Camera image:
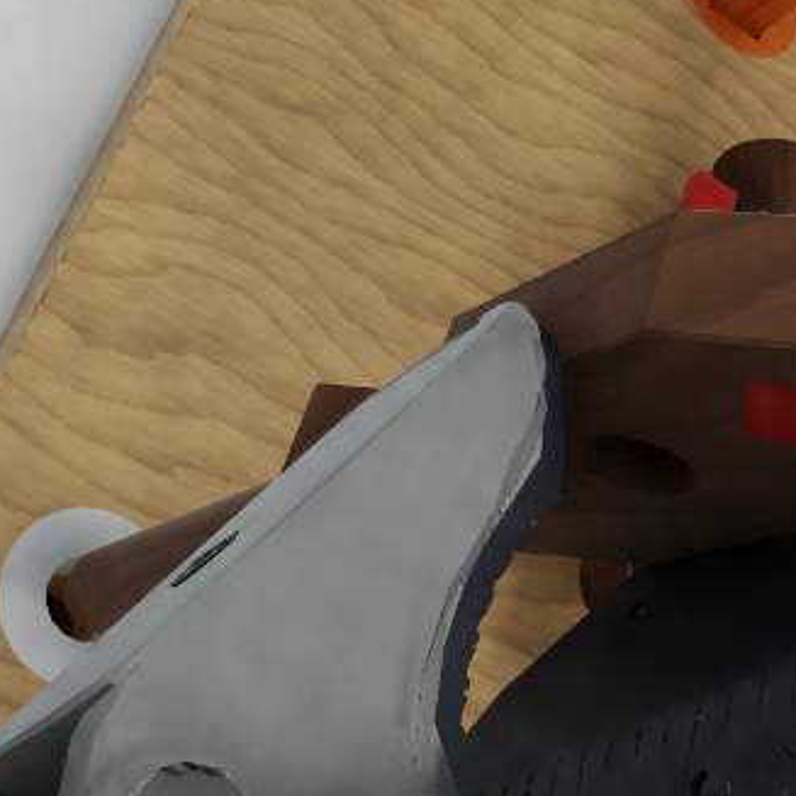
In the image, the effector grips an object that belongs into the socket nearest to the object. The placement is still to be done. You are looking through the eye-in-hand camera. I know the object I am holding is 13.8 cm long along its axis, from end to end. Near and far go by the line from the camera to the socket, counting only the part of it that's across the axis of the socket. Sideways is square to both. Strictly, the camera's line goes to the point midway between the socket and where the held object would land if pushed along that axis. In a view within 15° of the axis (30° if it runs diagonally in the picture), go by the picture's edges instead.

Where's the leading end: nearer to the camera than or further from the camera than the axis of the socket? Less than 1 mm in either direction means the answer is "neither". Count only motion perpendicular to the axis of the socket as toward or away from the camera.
neither
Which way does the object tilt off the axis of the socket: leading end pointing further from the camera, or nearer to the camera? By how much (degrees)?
Nearer, 1°
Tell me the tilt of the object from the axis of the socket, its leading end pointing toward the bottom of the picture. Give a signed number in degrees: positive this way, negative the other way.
-5
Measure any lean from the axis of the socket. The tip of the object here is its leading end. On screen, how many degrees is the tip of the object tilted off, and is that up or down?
5°, up
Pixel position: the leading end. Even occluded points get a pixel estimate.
[96, 595]
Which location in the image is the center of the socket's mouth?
[88, 598]
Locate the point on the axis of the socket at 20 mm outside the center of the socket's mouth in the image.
[142, 566]
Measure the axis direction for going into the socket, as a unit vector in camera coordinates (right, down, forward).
[-0.47, 0.33, 0.82]
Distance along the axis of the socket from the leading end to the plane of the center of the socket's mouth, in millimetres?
1.8 mm
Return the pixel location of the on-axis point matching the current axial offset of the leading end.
[93, 595]
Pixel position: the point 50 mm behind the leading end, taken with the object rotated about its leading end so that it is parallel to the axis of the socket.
[255, 503]
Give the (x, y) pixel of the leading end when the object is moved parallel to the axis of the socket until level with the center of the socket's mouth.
[91, 597]
